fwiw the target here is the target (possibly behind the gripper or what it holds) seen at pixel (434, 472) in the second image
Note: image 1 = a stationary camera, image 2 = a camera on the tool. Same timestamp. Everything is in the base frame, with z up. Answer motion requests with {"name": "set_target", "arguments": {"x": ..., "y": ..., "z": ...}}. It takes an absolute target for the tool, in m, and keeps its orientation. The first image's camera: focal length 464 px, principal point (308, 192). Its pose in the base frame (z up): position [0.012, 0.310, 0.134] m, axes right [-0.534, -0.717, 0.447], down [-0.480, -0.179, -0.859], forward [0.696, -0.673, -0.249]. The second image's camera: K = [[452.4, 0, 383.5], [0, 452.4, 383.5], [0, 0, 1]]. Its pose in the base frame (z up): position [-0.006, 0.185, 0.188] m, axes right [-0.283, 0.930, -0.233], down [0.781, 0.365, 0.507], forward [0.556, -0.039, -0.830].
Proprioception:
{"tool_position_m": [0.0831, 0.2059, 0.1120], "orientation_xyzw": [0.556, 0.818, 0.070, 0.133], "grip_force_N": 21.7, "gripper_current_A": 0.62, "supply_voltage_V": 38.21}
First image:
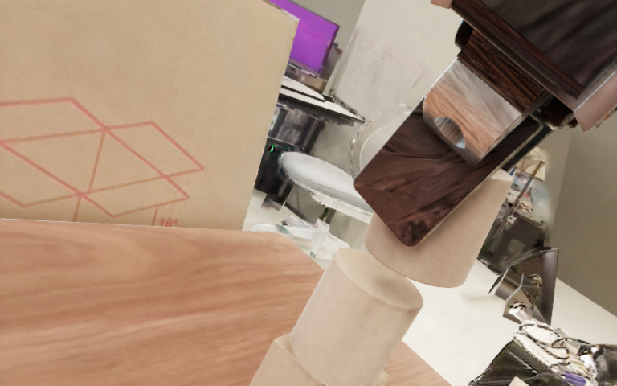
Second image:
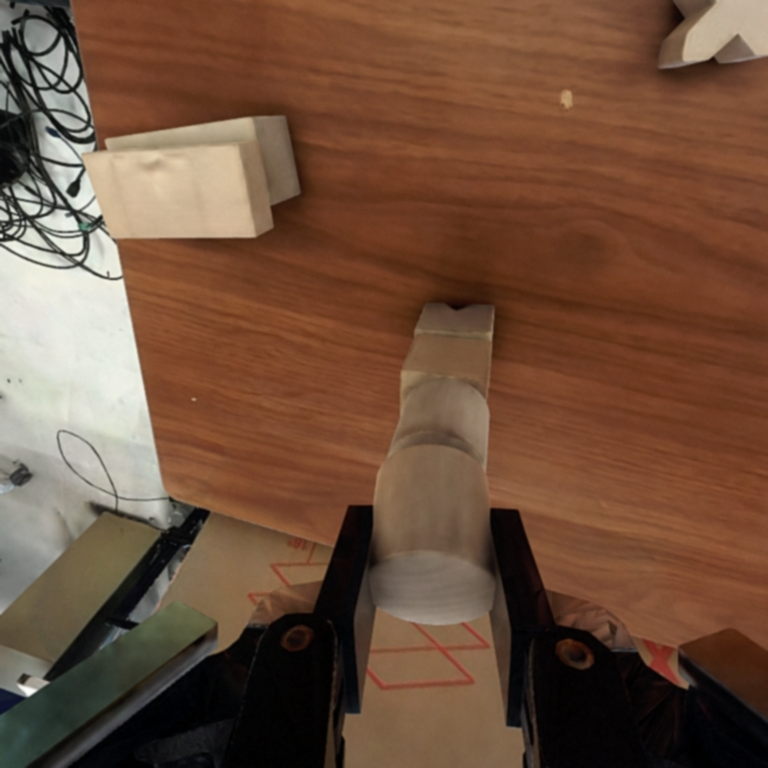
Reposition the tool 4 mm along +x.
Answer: {"name": "set_target", "arguments": {"x": 0.0871, "y": 0.2059, "z": 0.1120}}
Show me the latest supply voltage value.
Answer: 38.21 V
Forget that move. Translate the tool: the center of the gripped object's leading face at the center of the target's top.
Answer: {"name": "set_target", "arguments": {"x": 0.0886, "y": 0.2071, "z": 0.1019}}
